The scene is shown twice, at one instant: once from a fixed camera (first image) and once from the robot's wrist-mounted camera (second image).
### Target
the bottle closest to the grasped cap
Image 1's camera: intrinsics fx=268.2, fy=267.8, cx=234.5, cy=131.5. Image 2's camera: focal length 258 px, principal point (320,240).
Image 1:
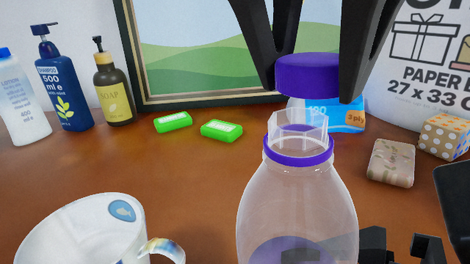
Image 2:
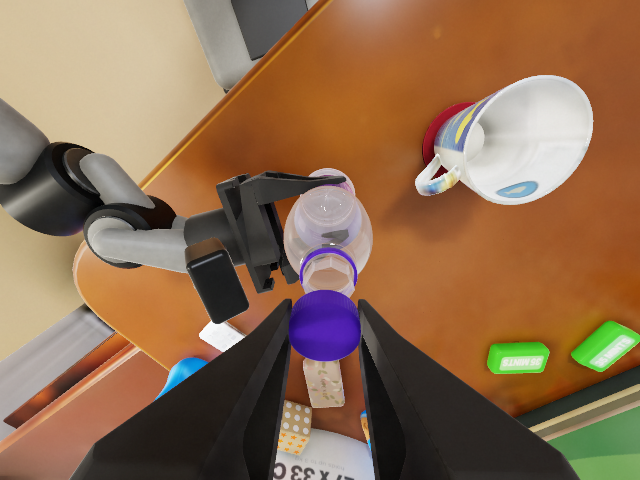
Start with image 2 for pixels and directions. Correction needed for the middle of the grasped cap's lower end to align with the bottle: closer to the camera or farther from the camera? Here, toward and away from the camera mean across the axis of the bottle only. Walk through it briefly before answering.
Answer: Image 2: leading end at (324,317), bottle at (328,287)
Image 1: leading end at (312,87), bottle at (298,118)
Let g be the gap along the axis, d the offset away from image 2's camera, and s the offset to the right in image 2
s ≈ -1.7 mm
In image 2 it looks 12.7 mm out along the axis: 0.54 g + 0.84 d + 0.01 s = 12.7
In image 1 it looks 12.7 mm out along the axis: 0.9 g + 0.4 d + 0.19 s = 12.7
Solving: g = 10.8 mm, d = 8.2 mm
Final answer: closer
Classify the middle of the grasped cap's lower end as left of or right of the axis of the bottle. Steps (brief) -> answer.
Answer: Leading end at (324,317), bottle at (328,287)
Gap along the axis ≈ 11.1 mm
Pushed straight on, it lands at (324,302)
Its miss has a component of 3.7 px left
Scale that way ≈ 2.12 px/mm
Offset = 3.7 / 2.12 = 1.7 mm
Final answer: left
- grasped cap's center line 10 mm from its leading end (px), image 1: (314,62)
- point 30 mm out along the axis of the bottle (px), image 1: (301,42)
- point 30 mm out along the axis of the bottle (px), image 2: (328,333)
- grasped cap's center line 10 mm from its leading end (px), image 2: (324,334)
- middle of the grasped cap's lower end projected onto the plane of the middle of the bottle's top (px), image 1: (310,112)
